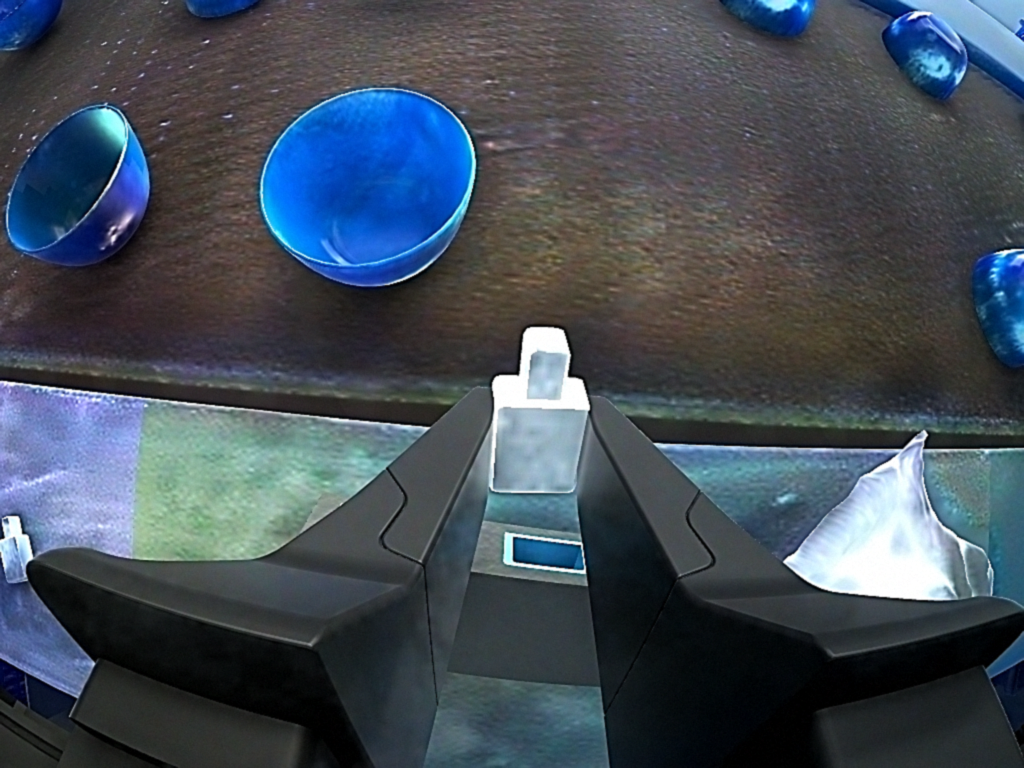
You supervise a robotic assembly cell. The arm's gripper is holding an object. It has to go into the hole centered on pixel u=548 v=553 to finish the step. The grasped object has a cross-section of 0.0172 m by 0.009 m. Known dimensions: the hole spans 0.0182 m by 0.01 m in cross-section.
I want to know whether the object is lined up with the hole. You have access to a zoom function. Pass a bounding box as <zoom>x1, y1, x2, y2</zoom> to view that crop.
<zoom>270, 330, 680, 740</zoom>
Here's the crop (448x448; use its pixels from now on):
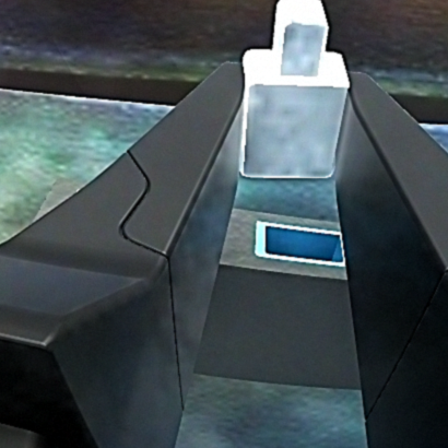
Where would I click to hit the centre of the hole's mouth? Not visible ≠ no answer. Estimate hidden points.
(303, 244)
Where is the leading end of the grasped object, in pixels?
(284, 162)
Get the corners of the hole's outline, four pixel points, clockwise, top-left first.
(265, 225), (340, 235), (343, 263), (264, 253)
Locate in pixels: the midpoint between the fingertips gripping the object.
(284, 92)
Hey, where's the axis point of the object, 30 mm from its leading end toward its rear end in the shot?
(302, 21)
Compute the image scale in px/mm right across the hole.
4.3
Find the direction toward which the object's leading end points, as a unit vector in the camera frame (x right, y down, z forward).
[-0.07, 0.84, 0.54]
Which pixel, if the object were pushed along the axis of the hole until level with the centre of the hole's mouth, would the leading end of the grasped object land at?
(259, 273)
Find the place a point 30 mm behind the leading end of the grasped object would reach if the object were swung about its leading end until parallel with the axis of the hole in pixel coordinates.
(318, 9)
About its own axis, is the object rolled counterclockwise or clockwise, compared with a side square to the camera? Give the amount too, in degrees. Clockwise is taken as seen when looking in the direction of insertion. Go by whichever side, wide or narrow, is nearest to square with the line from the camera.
Counterclockwise, 9°
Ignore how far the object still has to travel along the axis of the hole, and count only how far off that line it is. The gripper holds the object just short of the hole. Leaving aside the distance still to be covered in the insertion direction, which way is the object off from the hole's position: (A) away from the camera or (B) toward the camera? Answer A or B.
B
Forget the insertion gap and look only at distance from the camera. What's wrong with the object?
Too close to the camera.
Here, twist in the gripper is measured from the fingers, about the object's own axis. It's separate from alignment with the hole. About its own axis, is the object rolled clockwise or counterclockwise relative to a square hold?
Counterclockwise
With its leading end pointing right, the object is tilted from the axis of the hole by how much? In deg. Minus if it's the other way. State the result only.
3
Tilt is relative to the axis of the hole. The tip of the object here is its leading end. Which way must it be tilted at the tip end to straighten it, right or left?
left
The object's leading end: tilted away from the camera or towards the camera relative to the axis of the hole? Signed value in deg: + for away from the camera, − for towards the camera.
11
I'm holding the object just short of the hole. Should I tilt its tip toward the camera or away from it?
Toward the camera.
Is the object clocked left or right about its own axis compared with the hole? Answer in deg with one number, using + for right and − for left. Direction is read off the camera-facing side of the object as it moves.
5
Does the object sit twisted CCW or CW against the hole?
It sits twisted 5° CCW.
